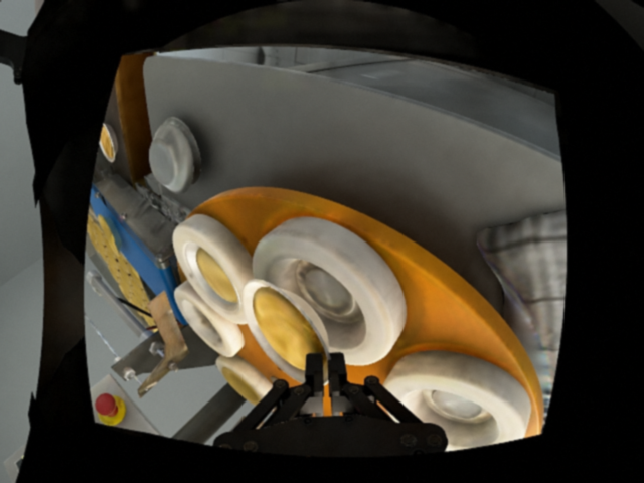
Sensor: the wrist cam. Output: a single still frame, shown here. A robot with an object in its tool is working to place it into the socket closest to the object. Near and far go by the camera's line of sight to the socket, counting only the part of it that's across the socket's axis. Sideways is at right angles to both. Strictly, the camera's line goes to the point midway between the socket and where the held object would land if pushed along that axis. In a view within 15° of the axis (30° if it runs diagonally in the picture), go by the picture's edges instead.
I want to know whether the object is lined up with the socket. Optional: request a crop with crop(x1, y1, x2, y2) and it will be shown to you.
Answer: crop(230, 220, 410, 400)
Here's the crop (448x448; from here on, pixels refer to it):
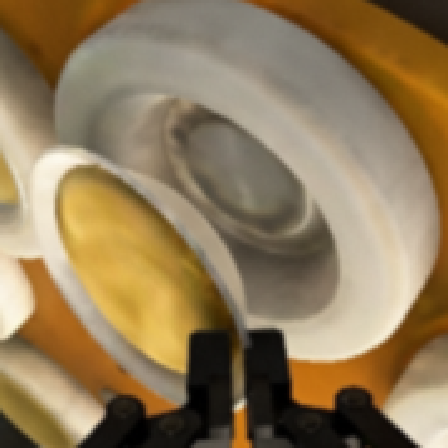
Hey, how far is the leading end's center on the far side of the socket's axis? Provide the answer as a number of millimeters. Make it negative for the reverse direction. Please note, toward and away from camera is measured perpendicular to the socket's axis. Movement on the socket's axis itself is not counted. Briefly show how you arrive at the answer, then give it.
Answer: Leading end at (171, 257), socket at (211, 217)
Gap along the axis ≈ 12.0 mm
Pushed straight in, it lands at (201, 226)
Its miss has a component of 14.0 px farther from the camera
Scale that way ≈ 2.11 px/mm
Offset = 14.0 / 2.11 = 6.6 mm
Final answer: 6.6
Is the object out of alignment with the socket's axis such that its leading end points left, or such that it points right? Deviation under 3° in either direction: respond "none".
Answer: Right
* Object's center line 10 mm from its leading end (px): (142, 279)
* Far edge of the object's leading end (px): (140, 288)
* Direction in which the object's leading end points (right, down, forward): [0.66, -0.39, 0.64]
